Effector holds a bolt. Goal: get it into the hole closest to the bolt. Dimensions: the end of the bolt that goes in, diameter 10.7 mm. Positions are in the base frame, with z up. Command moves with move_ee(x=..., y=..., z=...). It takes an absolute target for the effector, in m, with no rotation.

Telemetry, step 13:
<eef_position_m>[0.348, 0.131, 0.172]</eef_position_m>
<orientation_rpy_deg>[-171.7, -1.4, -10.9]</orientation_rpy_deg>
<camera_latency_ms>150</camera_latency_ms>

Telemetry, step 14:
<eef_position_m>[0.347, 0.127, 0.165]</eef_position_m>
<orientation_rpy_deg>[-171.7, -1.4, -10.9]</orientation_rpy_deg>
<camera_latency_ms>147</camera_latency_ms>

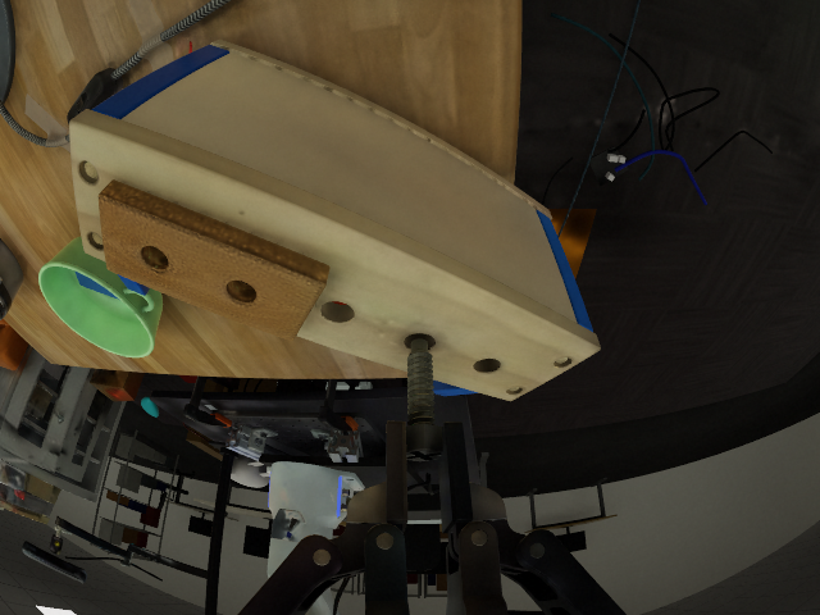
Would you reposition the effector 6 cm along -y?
move_ee(x=0.347, y=0.067, z=0.165)
